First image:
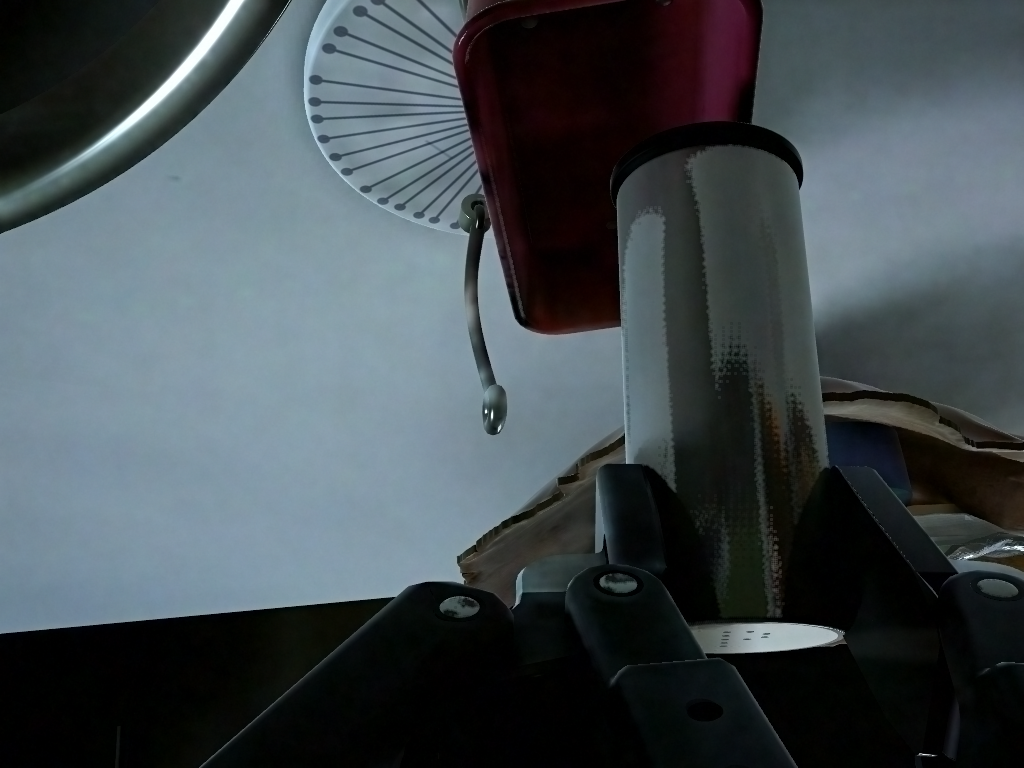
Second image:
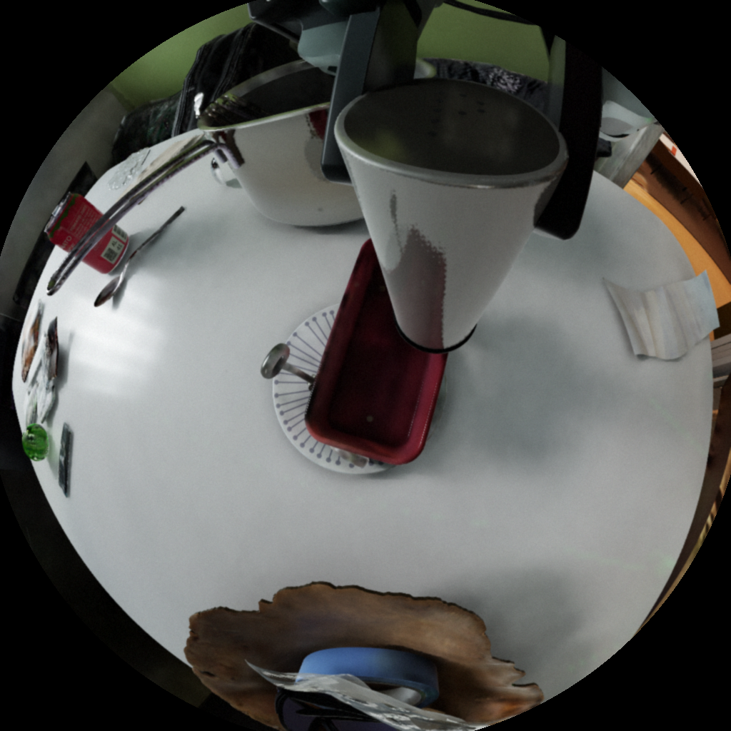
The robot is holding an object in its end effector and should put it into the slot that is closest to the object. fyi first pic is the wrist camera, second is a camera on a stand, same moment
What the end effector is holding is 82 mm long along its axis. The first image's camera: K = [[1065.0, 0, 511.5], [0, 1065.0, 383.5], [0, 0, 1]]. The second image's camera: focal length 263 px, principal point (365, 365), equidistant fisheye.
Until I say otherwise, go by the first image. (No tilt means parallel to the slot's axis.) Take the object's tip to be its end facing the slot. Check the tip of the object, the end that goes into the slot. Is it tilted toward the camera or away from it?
Toward the camera
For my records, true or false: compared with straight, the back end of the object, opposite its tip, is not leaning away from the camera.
False
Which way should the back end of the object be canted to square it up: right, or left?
It should be canted right.
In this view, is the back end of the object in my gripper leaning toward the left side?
Yes
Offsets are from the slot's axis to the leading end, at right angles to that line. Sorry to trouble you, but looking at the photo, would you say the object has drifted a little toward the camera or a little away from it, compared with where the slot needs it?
toward
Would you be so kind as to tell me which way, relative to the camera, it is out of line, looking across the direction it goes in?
Toward the camera
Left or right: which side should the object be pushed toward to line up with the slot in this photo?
left
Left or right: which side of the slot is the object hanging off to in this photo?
right
